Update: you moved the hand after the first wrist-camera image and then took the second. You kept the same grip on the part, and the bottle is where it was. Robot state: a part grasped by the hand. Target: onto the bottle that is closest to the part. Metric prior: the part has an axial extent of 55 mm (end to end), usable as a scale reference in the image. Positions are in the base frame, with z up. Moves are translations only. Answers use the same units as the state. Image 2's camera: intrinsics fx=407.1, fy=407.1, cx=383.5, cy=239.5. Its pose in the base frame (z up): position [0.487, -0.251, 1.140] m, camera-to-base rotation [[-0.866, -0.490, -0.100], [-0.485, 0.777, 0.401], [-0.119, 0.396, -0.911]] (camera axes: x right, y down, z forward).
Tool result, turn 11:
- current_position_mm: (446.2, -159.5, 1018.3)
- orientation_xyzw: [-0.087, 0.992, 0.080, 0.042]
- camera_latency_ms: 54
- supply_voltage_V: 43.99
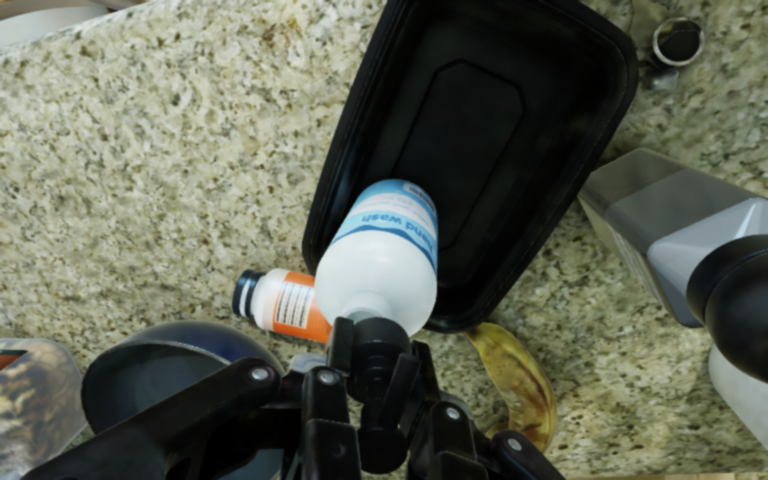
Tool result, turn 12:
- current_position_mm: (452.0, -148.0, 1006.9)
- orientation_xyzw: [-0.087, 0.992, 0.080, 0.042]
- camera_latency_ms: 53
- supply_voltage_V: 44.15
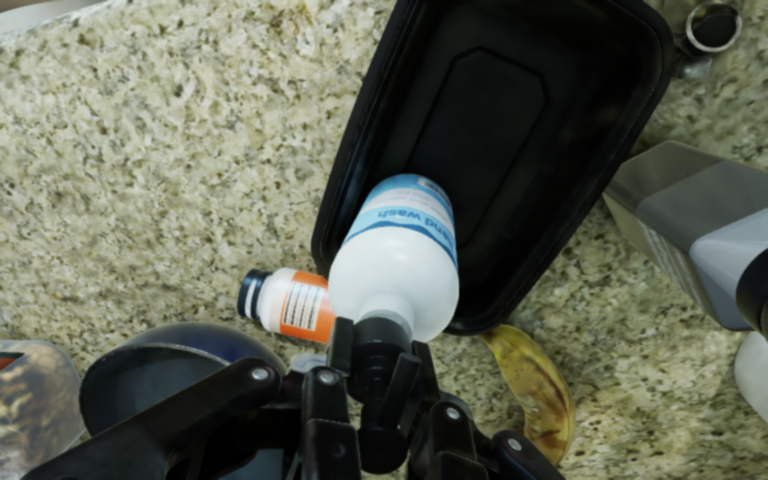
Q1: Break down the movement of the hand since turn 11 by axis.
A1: (5.8, 11.5, -11.4)
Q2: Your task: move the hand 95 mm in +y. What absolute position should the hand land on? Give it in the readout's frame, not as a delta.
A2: (452.0, -53.0, 1006.9)
